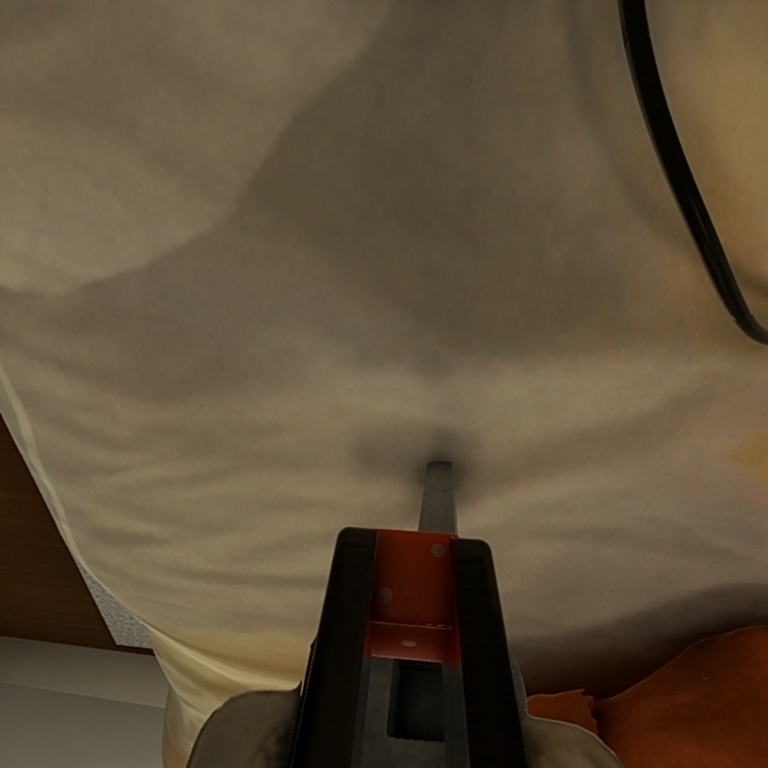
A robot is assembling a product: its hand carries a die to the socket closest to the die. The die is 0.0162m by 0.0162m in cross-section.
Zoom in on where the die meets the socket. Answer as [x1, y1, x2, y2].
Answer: [260, 448, 580, 768]
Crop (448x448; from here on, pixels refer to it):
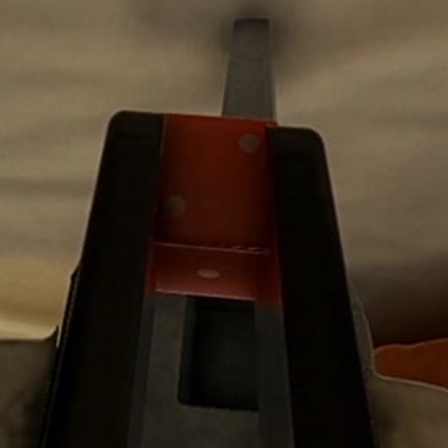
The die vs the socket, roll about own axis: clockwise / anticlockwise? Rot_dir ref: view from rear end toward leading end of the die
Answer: anticlockwise
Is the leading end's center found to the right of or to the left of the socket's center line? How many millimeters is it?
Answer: right, 0.6 mm
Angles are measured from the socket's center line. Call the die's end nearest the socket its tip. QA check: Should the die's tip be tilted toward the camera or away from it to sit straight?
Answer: The tip should be tilted 8.6° toward the camera.
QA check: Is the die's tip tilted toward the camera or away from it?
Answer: The tip is tilted 8.6° away from the camera.
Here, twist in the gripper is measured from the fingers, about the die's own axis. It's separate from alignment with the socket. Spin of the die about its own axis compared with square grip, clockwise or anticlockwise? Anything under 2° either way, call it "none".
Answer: none
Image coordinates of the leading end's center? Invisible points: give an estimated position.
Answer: (209, 233)
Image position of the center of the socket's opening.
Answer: (236, 344)
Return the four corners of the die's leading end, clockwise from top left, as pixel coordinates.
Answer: (156, 171), (269, 180), (271, 304), (142, 293)
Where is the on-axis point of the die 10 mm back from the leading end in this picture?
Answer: (211, 197)
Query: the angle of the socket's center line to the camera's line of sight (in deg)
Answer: 22.7°
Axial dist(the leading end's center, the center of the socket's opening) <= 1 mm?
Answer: no
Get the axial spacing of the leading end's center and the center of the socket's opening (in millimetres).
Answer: 33.0 mm
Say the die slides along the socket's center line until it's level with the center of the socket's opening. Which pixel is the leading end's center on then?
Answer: (240, 343)
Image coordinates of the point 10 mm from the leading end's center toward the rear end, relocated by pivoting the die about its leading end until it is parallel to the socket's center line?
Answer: (197, 190)
